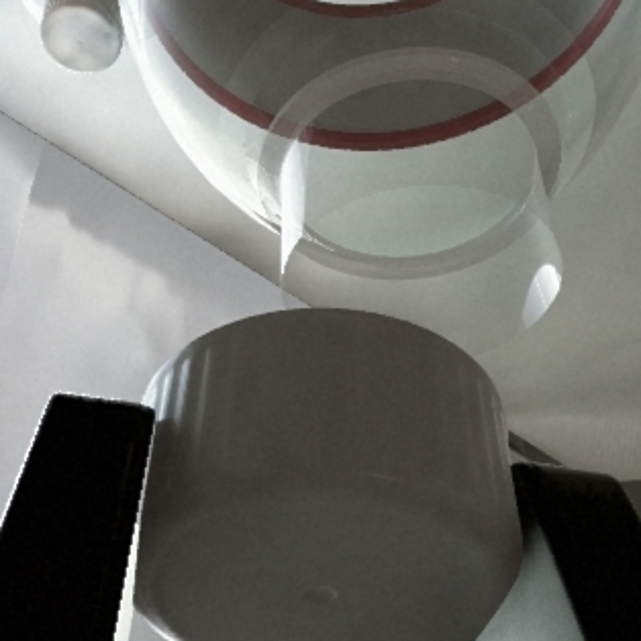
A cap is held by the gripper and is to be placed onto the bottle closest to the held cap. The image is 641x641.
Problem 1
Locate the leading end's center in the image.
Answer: (320,439)
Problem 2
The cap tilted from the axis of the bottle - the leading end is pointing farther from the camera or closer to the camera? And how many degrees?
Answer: Farther, 7°
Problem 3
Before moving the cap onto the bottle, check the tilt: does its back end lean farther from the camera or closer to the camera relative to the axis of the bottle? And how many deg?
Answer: Closer, 7°
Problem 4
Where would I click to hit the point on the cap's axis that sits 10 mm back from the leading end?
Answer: (320,557)
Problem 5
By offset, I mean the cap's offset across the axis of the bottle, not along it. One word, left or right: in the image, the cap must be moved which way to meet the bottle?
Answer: right
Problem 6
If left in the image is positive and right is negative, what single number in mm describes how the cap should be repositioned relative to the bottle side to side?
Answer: -9 mm
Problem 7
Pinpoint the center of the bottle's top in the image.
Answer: (408,184)
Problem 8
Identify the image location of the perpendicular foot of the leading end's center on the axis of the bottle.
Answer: (437,434)
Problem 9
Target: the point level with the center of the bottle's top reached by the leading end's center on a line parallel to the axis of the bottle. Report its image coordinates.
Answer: (316,190)
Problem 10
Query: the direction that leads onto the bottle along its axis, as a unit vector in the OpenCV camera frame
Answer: [0.01, -0.76, 0.64]
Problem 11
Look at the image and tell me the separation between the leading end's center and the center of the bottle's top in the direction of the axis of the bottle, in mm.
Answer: 27 mm
